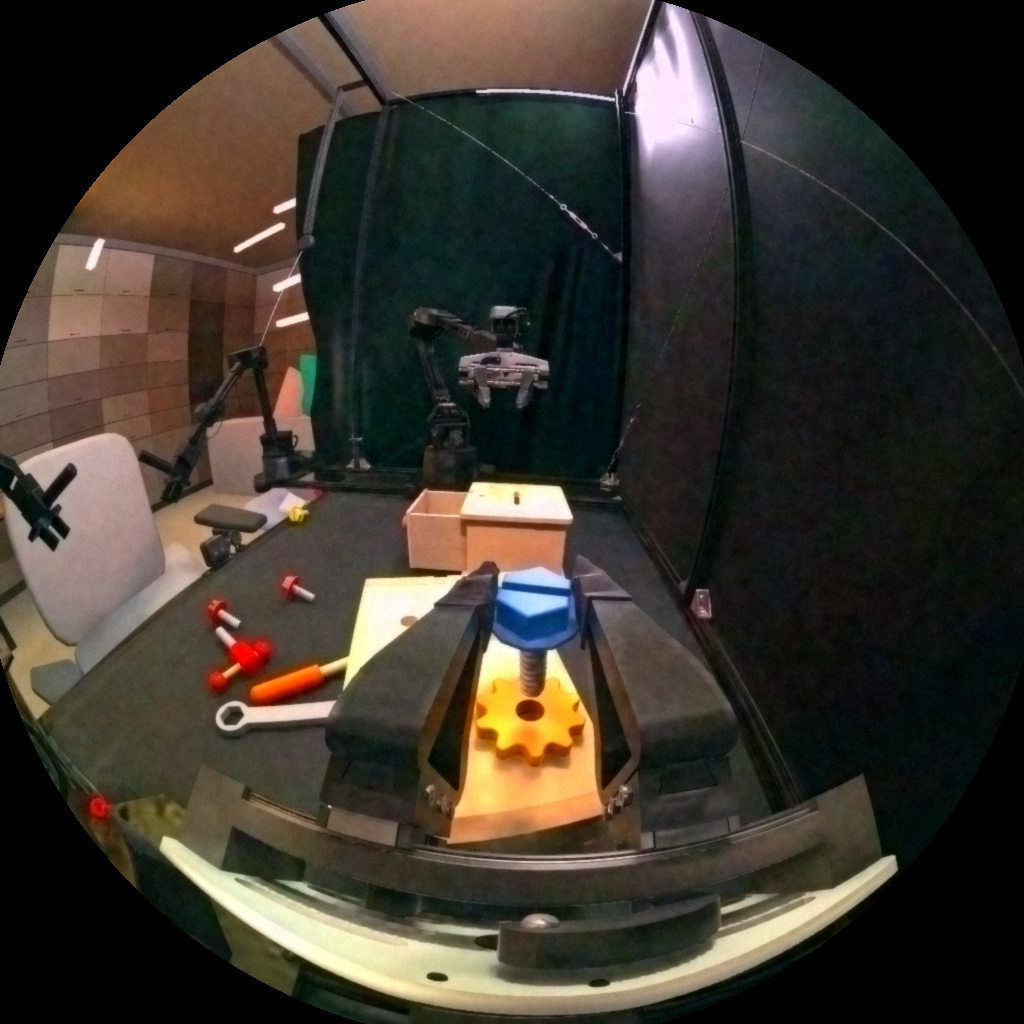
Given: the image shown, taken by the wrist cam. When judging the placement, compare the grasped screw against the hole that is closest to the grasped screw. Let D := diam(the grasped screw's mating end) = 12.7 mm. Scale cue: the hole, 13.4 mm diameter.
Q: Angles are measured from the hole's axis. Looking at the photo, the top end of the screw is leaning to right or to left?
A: left
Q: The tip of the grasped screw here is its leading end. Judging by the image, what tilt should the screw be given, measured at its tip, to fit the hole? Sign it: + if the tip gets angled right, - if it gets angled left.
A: -3°
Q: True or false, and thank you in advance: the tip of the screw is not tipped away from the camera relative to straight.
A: False
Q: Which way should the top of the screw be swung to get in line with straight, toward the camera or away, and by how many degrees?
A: Away from the camera, 8°
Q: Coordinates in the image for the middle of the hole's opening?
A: x=530, y=710
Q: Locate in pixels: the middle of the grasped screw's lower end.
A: x=532, y=687
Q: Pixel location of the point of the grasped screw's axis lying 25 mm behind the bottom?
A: x=533, y=652
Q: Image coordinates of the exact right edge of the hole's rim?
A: x=544, y=711
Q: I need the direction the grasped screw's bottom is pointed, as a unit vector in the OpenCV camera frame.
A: [0.02, 0.88, 0.47]
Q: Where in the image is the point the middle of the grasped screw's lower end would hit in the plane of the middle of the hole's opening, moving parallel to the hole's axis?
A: x=529, y=710
